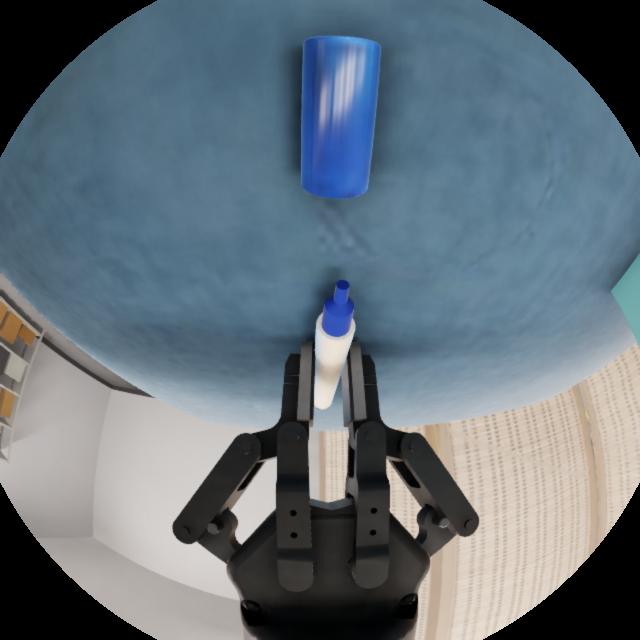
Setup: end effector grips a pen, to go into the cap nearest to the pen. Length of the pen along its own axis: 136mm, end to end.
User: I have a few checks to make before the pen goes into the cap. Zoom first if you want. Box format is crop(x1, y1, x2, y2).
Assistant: crop(200, 120, 460, 380)
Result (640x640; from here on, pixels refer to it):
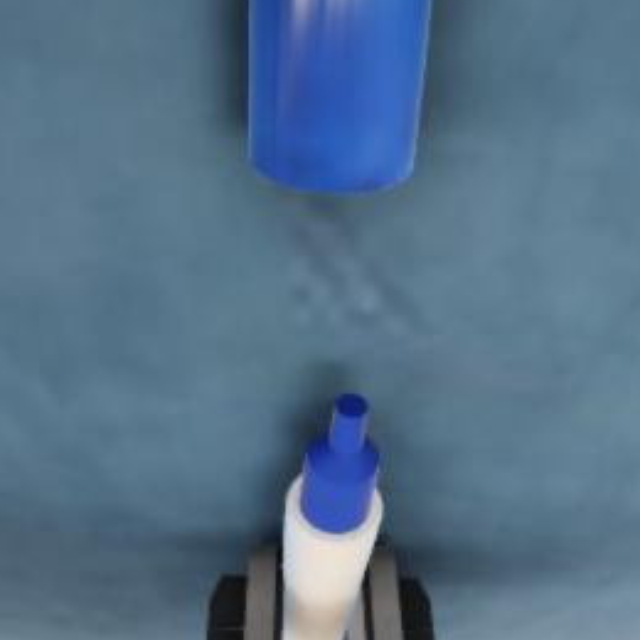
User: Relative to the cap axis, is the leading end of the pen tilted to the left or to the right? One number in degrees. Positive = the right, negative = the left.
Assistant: 1
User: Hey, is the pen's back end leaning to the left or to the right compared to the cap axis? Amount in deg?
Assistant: 1° left
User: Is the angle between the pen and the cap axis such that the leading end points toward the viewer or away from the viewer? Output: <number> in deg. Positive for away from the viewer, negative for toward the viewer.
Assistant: 0
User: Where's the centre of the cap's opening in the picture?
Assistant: x=331, y=157
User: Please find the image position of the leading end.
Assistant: x=351, y=405
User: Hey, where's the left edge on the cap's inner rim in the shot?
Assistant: x=255, y=152
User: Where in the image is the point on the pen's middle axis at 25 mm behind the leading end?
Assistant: x=333, y=513
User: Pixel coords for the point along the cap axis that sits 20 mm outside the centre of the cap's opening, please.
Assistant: x=320, y=326
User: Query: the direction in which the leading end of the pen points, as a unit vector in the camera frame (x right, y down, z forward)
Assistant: [0.04, -0.55, -0.83]
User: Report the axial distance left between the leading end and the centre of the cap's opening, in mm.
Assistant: 31.9
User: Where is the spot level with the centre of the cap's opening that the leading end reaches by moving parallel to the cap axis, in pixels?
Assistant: x=382, y=163
